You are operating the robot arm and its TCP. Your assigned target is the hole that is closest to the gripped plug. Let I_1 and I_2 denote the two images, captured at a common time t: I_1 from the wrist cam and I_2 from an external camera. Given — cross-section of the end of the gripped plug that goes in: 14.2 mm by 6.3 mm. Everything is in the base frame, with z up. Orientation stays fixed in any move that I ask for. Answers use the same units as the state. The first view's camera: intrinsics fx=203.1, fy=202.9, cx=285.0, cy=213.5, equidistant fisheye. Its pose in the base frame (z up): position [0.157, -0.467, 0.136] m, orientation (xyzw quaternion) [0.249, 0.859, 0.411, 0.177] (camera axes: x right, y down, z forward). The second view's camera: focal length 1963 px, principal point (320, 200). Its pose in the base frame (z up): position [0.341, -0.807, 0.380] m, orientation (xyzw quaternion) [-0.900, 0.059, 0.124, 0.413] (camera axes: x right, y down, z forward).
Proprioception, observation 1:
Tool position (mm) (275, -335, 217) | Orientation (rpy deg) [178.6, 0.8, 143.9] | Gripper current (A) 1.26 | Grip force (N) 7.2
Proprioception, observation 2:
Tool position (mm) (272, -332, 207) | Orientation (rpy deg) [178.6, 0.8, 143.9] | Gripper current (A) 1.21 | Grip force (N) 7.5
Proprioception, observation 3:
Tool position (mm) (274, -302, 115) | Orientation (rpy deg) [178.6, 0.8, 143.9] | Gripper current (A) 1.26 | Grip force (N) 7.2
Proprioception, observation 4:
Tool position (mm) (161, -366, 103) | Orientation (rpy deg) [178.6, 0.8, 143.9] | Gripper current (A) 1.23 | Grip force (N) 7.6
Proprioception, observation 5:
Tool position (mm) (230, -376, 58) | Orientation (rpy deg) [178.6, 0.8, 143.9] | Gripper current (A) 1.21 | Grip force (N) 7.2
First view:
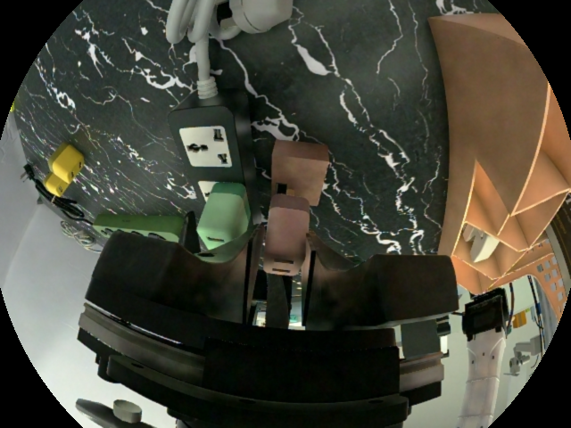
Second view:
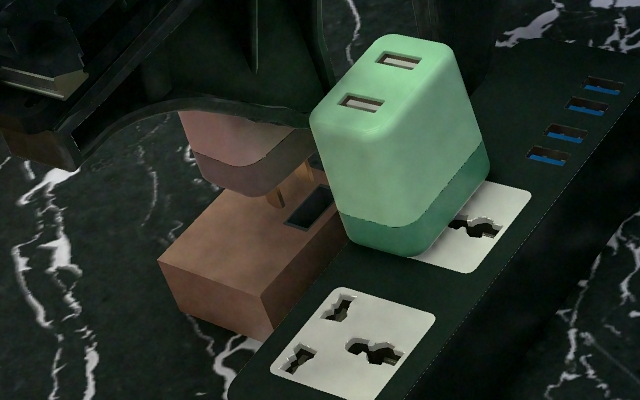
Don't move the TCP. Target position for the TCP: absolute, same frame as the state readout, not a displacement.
(230, -376, 58)
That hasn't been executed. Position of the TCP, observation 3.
(274, -302, 115)
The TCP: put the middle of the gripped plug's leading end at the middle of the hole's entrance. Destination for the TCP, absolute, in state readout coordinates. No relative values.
(236, -381, 55)
